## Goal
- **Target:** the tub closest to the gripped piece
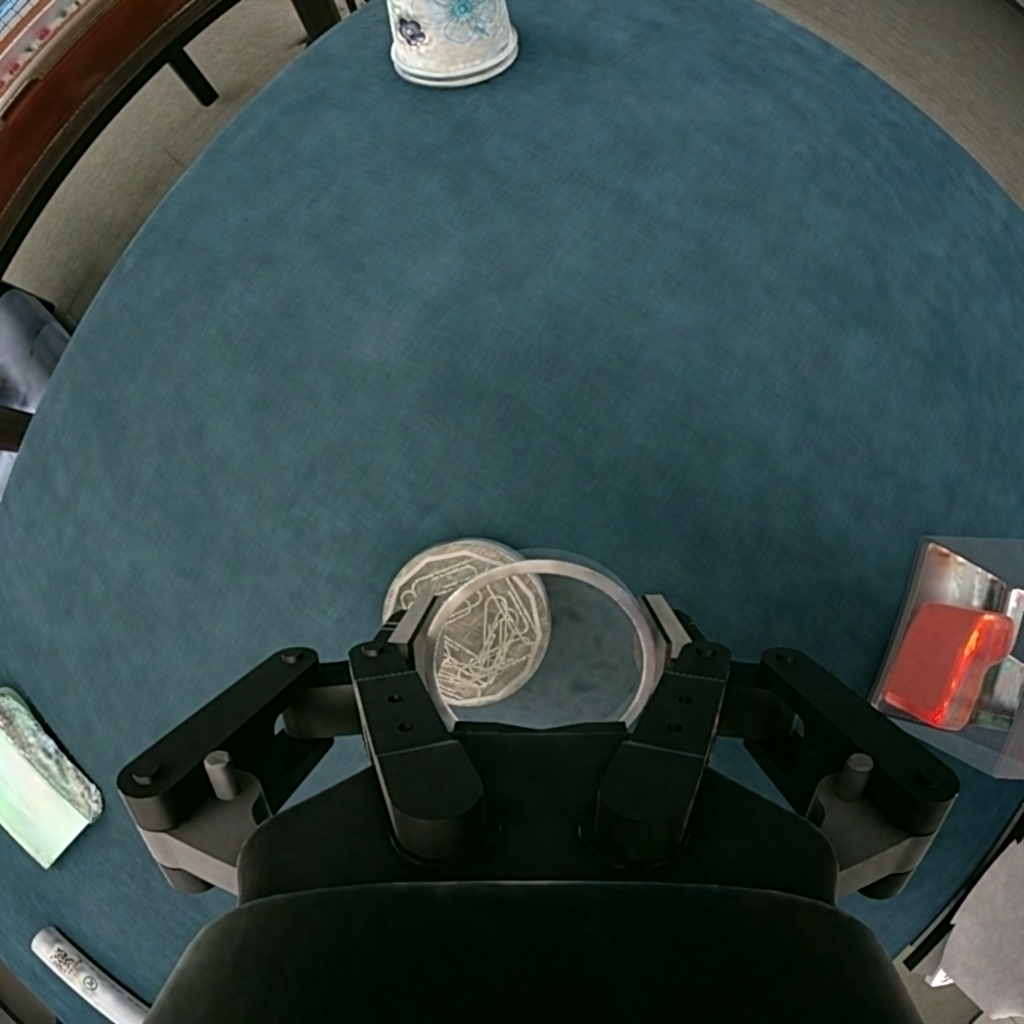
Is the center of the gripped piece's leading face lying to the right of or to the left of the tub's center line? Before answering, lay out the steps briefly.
Leading end at [539, 652], tub at [461, 630]
Gap along the axis ≈ 29.6 mm
Pushed straight on, it lands at [539, 630]
Its miss has a component of 77.8 px to the right
Scale that way ≈ 2.95 px/mm
Offset = 77.8 / 2.95 = 26.4 mm
=> Right
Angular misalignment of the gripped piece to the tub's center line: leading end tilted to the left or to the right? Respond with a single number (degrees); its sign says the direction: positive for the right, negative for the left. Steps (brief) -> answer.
Leading end at [539, 652]
10 mm back along its center line: [539, 669]
If it were straight, that would be at [539, 662]
The difference has a component of 0.1 px to the left
At about 3.83 px/mm, that's 0.1 / 3.83 = 0.0 mm
Its tail end leans asin(0.0 / 10) = 0° that way
=> 0
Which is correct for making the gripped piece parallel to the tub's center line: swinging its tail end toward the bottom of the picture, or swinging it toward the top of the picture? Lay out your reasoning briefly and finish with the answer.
Leading end at [539, 652]
10 mm back along its center line: [539, 669]
If it were straight, that would be at [539, 662]
The difference has a component of 7.7 px toward the bottom of the picture
At about 3.62 px/mm, that's 7.7 / 3.62 = 2.1 mm
Its tail end leans asin(2.1 / 10) = 12° that way, so its leading end points toward the top of the picture
=> Up
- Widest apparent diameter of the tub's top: 159 px
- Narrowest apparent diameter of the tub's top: 149 px
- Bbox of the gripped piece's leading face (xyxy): [432, 548, 647, 738]
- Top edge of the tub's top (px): [460, 550]
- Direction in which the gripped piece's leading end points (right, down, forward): [0.05, -0.19, 0.98]
